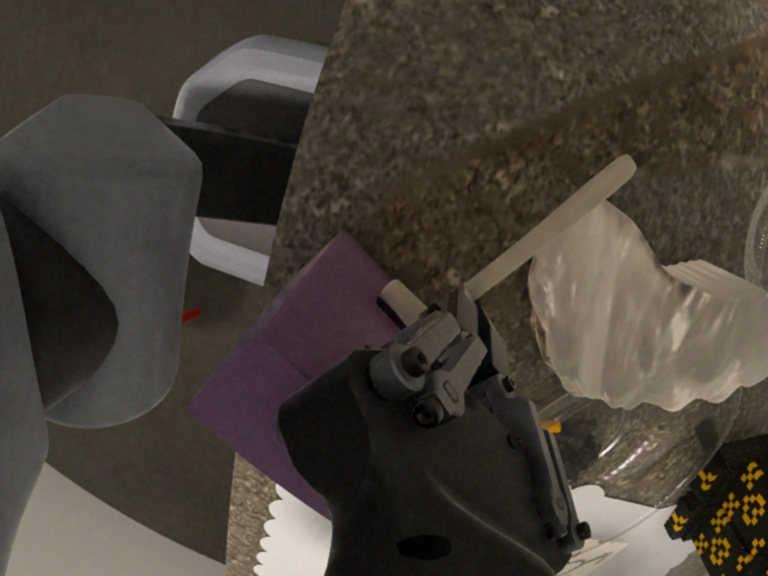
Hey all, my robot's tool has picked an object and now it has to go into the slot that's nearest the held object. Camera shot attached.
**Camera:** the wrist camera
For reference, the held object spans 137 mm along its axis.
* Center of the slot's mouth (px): [412, 335]
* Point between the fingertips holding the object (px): [464, 291]
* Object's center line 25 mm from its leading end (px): [454, 304]
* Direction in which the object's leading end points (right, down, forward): [-0.74, 0.60, 0.29]
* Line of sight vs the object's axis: 72°
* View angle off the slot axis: 72°
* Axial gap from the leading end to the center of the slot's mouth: 4.9 mm
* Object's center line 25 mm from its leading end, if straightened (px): [454, 303]
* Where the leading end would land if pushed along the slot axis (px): [407, 339]
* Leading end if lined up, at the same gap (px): [419, 330]
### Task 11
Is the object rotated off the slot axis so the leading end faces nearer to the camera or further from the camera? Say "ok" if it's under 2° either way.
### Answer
ok
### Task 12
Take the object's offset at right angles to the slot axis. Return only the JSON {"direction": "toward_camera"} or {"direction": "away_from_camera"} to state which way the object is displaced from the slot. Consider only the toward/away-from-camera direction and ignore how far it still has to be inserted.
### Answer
{"direction": "toward_camera"}
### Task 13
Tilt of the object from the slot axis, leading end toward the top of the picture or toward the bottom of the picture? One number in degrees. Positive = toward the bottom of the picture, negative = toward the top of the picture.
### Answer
-1
